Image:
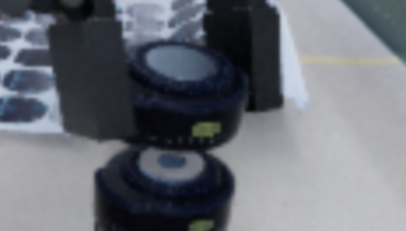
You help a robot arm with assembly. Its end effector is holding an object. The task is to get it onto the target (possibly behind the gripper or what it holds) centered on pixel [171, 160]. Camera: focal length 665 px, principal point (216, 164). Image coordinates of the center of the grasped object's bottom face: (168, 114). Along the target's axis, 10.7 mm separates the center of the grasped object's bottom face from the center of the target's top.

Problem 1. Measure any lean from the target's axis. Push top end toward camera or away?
away
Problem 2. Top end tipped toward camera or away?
toward
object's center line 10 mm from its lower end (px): (174, 71)
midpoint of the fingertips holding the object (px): (174, 105)
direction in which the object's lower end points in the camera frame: [-0.17, 0.81, 0.56]
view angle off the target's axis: 60°
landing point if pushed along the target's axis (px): (164, 158)
